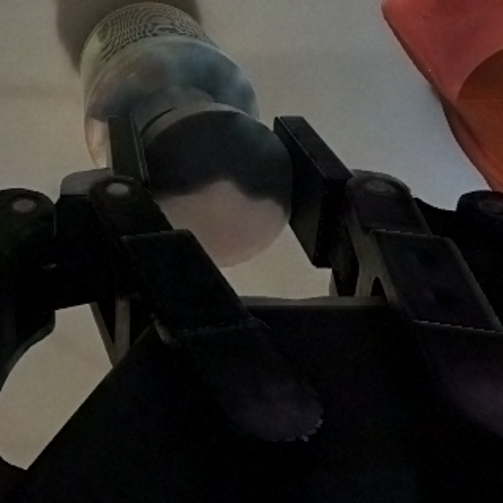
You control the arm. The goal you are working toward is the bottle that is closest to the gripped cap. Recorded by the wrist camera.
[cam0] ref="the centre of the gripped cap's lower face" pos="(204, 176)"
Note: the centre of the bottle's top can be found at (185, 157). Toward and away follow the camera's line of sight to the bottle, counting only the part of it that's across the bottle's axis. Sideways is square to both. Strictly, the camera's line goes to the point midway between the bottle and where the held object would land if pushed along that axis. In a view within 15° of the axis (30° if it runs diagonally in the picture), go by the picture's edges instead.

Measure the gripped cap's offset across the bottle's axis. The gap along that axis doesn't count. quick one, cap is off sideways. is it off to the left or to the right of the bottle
to the right

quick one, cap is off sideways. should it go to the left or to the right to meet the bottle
to the left

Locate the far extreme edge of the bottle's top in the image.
(206, 201)

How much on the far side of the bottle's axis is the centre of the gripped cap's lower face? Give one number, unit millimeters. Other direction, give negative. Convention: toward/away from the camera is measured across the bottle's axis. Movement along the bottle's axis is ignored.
-0.4

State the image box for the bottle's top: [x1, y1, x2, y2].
[131, 105, 240, 205]

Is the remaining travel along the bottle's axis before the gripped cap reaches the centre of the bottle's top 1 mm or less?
no

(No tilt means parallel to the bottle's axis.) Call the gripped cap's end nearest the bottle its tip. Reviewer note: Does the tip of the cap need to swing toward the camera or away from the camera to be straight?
The tip needs to swing 11° toward the camera.

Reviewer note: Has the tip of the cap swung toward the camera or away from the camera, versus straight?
The tip has swung 11° away from the camera.

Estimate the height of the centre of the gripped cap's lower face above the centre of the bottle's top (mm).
15.3 mm

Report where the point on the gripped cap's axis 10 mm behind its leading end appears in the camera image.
(213, 187)

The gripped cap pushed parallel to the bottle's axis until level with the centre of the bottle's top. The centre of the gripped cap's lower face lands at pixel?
(193, 152)
